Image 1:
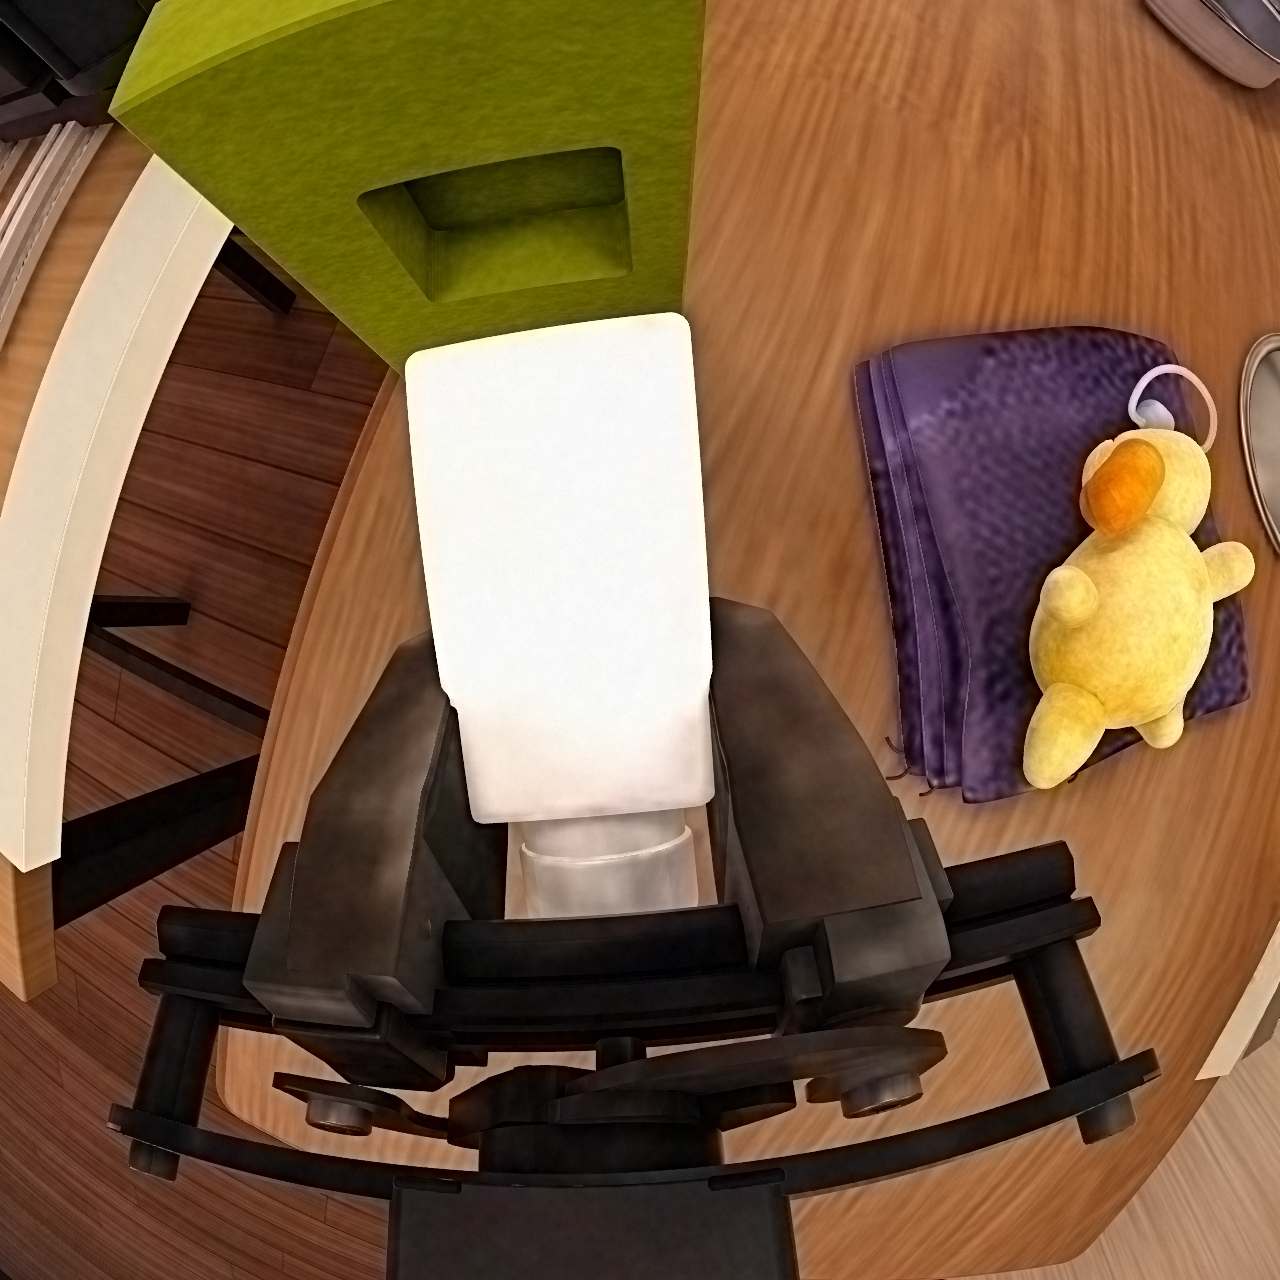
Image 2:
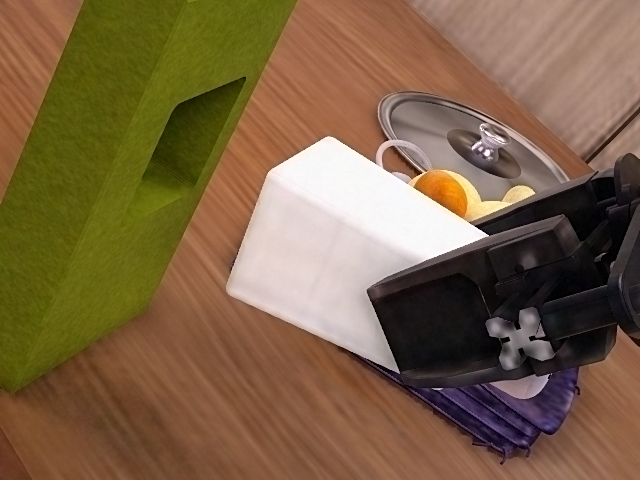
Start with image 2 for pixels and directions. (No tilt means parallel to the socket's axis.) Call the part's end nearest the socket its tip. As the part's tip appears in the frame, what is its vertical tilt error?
Tip tilted down
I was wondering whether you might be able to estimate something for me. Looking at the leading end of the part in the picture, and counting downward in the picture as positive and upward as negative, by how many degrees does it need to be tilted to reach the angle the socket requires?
-6°
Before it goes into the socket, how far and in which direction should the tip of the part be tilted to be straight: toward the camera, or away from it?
2° toward the camera
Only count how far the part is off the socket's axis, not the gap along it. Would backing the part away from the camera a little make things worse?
Yes
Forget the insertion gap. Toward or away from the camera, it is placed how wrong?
Too far away from the camera
